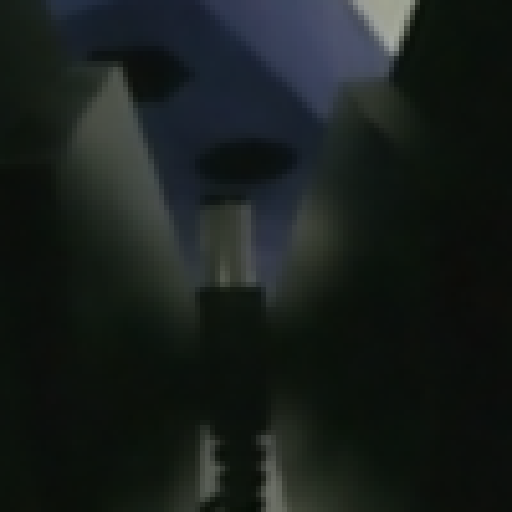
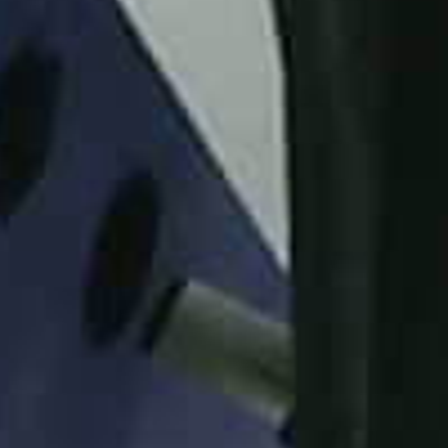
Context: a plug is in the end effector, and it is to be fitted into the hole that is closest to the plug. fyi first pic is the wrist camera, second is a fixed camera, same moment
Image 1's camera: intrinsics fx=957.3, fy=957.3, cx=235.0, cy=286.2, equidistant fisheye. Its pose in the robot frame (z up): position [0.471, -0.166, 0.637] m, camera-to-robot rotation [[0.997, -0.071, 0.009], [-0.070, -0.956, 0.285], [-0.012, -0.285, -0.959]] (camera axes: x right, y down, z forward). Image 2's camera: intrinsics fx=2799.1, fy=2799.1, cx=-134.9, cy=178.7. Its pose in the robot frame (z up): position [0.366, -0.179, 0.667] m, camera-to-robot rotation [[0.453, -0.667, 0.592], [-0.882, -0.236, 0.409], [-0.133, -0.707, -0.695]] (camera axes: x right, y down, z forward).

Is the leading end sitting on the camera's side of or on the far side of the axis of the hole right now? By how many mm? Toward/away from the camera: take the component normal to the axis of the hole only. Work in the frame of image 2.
1 mm to the camera's side

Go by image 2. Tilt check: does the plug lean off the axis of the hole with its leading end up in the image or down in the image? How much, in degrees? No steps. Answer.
12° up

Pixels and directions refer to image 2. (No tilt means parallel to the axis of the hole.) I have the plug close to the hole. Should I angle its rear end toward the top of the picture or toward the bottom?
Top

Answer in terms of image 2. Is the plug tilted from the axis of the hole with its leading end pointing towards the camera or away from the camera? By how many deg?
14° towards

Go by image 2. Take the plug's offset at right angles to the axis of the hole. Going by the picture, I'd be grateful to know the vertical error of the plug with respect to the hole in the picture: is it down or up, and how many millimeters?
Down, 3 mm

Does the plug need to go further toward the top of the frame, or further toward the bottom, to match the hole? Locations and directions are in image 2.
Further toward the top
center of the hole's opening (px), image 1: [246, 163]
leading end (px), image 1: [223, 195]
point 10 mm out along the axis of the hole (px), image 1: [253, 247]
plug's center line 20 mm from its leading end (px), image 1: [234, 375]
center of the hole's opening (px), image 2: [122, 258]
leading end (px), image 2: [156, 311]
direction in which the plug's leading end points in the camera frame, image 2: [-0.88, -0.45, 0.18]
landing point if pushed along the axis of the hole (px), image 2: [105, 296]
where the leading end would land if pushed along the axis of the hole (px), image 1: [221, 167]

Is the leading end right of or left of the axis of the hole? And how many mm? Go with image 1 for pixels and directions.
3 mm left

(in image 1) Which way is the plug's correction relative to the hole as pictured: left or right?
Right
